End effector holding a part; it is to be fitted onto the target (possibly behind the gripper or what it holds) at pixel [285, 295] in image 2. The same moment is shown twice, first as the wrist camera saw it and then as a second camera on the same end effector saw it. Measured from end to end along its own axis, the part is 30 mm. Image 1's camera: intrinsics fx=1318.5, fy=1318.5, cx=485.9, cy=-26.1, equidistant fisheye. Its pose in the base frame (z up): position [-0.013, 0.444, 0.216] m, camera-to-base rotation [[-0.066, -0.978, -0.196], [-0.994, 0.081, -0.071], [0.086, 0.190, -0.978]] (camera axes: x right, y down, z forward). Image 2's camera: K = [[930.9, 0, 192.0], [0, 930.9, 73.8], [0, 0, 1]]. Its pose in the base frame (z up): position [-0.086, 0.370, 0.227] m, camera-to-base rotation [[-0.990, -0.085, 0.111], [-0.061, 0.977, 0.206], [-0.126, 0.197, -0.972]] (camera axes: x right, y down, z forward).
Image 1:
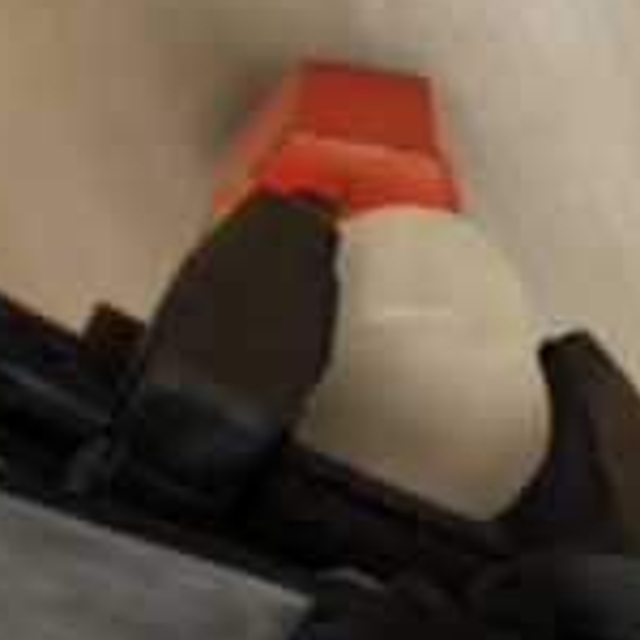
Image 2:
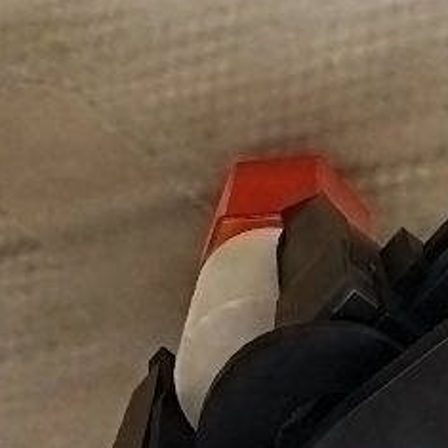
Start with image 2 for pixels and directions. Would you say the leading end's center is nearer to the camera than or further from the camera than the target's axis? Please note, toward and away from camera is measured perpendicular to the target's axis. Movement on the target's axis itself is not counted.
nearer

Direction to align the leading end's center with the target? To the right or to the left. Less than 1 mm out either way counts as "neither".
right

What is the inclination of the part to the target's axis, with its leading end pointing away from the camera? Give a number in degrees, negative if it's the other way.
0

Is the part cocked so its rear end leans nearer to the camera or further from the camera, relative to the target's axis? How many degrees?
0 degrees
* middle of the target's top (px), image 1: [341, 265]
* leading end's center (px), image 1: [405, 311]
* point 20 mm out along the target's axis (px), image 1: [338, 326]
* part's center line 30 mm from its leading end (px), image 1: [413, 433]
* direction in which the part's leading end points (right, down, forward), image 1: [-0.09, -0.20, 0.98]
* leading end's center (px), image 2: [273, 301]
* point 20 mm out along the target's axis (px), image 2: [282, 340]
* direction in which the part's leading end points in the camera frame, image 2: [0.12, -0.20, 0.97]
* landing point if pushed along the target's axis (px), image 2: [277, 255]
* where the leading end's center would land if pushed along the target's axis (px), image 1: [400, 244]
